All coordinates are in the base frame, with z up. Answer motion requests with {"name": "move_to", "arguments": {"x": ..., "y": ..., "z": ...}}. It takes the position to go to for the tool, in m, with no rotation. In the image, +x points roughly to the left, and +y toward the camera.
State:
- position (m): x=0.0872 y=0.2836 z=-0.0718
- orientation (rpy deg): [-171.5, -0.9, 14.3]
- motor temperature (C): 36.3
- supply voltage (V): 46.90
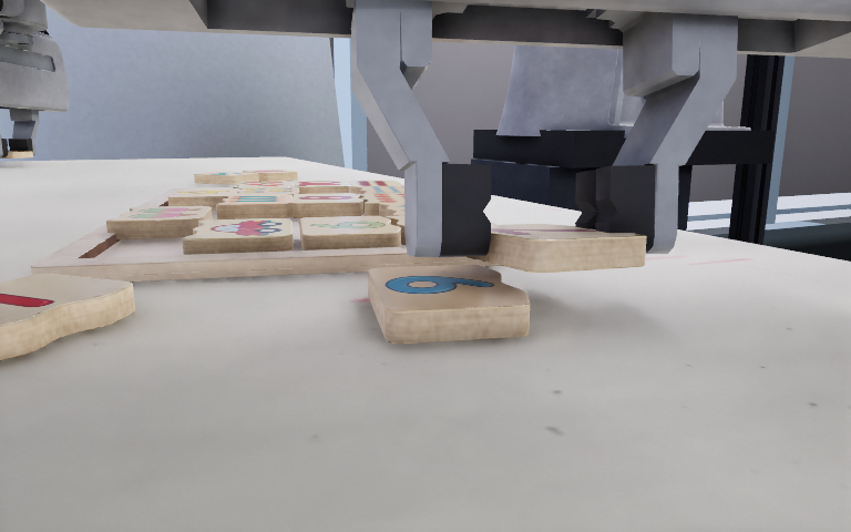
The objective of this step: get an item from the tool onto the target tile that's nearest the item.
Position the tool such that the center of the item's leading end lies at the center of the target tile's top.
{"name": "move_to", "arguments": {"x": 0.1071, "y": 0.2910, "z": -0.0760}}
